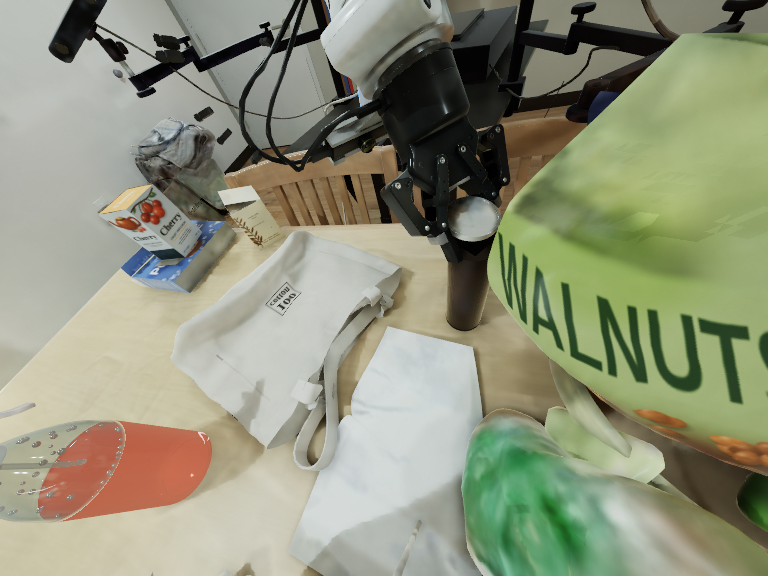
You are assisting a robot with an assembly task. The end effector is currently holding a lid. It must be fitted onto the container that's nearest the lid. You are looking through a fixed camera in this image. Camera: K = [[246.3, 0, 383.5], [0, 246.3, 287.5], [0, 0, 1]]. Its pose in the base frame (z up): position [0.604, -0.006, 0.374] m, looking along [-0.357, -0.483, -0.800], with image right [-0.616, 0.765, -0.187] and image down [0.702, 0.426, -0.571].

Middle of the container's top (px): (473, 242)
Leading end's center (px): (470, 220)
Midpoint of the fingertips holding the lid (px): (476, 249)
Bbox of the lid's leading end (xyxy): [443, 201, 499, 241]
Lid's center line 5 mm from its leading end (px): (471, 216)
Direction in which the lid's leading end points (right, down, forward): [0.12, 0.48, 0.87]
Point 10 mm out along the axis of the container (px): (474, 235)
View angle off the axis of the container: 45 deg
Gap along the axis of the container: 23.4 mm
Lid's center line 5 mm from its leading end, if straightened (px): (470, 216)
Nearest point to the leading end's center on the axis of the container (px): (476, 226)
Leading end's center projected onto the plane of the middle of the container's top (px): (468, 236)
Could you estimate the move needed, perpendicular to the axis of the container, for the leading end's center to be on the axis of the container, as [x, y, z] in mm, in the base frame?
[5.2, 8.8, 0.0]
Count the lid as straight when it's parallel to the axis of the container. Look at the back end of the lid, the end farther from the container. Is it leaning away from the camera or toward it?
Toward it
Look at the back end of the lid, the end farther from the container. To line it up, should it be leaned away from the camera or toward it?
Away
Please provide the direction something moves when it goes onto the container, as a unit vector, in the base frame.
[0.00, 0.00, -1.00]
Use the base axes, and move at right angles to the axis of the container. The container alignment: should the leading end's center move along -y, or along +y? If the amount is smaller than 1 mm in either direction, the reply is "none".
+y
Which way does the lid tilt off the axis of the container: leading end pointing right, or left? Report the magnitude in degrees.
6 deg left
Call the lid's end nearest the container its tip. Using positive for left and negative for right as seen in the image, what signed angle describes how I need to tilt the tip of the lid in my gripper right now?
-6°
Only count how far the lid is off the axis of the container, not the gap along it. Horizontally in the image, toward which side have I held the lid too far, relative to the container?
The left.
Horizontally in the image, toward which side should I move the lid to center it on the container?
The right.
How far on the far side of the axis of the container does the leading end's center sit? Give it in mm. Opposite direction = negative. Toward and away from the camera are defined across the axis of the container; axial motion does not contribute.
8.2
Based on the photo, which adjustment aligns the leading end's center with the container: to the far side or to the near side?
Near side
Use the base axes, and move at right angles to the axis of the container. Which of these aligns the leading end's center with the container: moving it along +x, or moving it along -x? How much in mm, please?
5.2 mm +x
